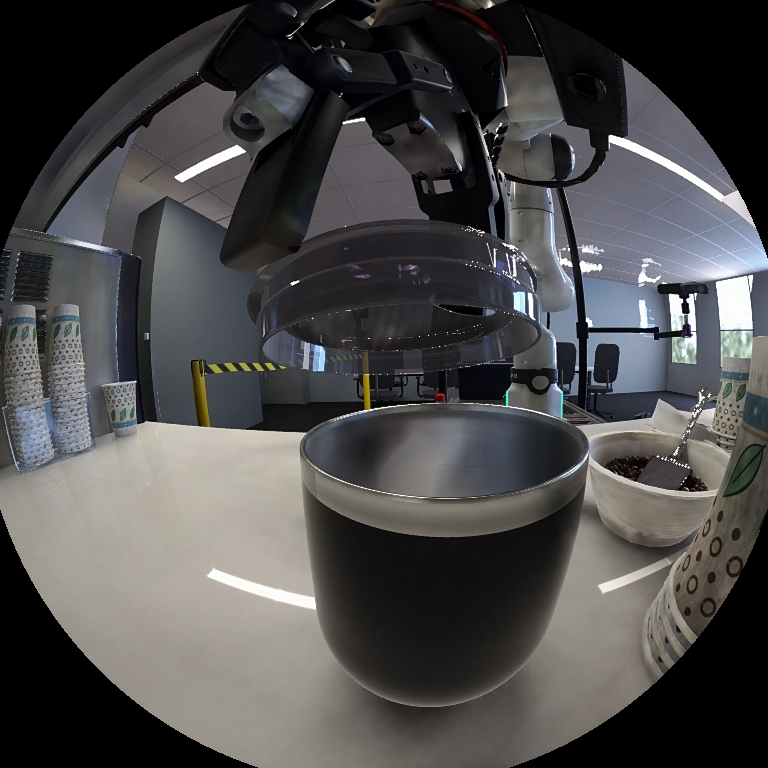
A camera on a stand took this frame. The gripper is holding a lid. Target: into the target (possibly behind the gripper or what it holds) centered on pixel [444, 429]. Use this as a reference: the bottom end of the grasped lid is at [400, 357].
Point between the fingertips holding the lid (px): [391, 352]
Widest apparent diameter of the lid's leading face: 285 px
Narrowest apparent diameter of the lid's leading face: 67 px
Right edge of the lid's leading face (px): [533, 350]
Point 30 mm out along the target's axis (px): [442, 320]
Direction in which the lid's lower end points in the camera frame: [0.04, 0.99, -0.10]
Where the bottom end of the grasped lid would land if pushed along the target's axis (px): [403, 431]

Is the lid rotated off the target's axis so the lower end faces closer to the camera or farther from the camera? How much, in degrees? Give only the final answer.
Closer, 11.6°

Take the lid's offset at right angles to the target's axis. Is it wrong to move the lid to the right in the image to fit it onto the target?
No

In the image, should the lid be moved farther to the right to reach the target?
Yes

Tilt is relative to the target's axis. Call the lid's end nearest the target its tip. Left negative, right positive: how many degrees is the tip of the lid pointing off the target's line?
1.7°

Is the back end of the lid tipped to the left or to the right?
left
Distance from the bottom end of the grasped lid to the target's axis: 0.012 m
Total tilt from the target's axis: 11.7°
